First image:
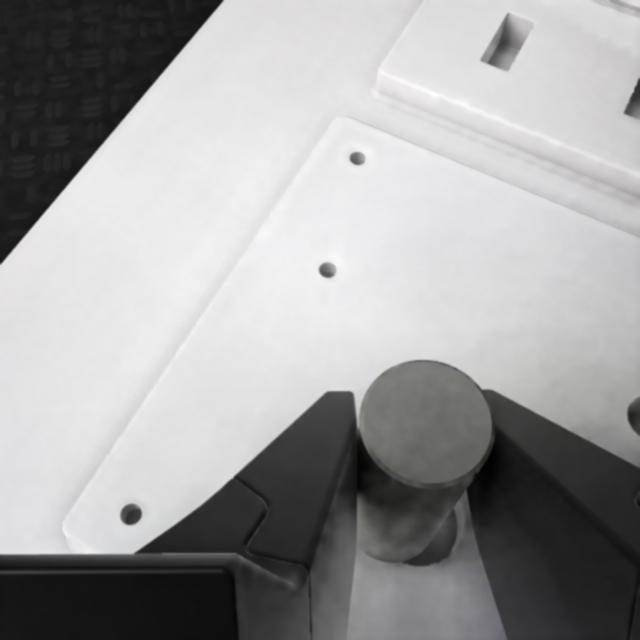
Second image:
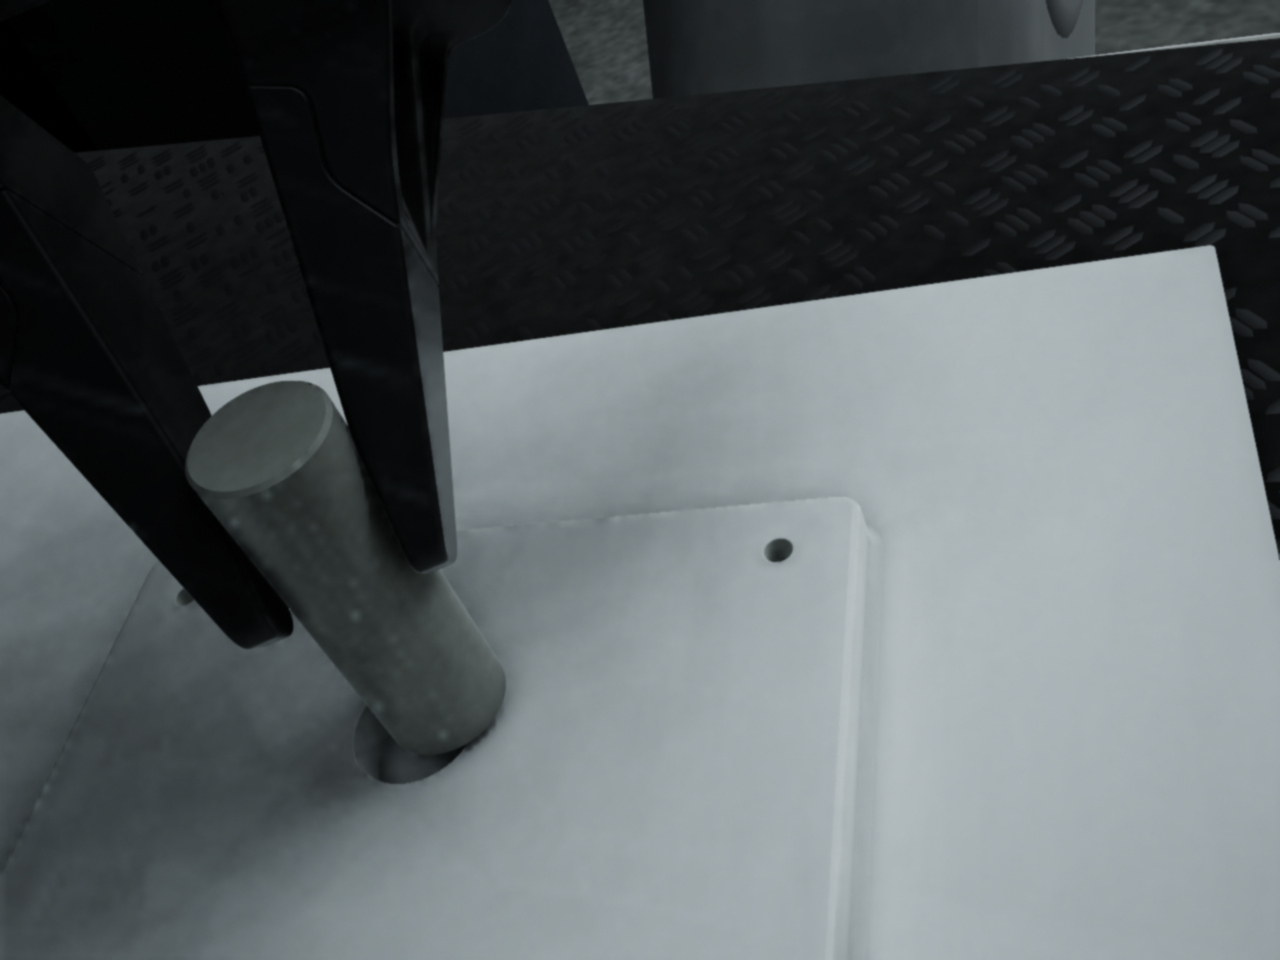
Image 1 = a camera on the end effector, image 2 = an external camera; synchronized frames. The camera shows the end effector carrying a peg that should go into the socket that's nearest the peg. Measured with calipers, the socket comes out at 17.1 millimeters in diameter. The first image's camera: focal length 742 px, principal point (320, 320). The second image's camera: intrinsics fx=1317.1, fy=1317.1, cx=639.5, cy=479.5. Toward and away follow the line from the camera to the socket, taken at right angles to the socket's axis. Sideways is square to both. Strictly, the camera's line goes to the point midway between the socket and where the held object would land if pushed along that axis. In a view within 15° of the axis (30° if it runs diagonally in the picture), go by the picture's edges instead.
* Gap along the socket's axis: 1 mm
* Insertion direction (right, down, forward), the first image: [-0.02, 0.45, 0.89]
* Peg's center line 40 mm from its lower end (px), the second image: (300, 495)
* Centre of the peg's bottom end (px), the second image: (447, 700)
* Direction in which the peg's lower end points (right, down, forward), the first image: [0.00, 0.46, 0.89]
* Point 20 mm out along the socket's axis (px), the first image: (434, 487)
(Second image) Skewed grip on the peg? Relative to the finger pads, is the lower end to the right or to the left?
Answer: Right
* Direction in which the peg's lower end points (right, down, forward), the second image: [0.28, 0.65, 0.70]
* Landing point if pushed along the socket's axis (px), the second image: (450, 703)
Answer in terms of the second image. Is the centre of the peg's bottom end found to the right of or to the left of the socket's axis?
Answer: Right
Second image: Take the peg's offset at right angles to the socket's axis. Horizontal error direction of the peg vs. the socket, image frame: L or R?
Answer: R
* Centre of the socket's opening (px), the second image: (416, 721)
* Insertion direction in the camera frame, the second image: [0.30, 0.66, 0.69]
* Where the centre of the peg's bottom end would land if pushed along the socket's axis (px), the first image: (390, 517)
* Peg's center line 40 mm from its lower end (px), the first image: (417, 445)
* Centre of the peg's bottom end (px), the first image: (390, 516)
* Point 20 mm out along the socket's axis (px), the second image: (343, 630)
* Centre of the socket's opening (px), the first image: (416, 515)
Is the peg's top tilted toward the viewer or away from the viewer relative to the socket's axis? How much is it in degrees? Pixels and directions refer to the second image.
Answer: Toward, 1 degree
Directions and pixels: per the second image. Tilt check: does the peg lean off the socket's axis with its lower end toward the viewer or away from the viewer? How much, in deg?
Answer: Away, 1 degree
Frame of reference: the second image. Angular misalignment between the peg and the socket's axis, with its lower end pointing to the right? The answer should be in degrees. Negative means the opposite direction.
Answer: -1
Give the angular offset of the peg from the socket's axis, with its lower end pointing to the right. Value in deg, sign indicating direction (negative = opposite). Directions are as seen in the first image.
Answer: 1
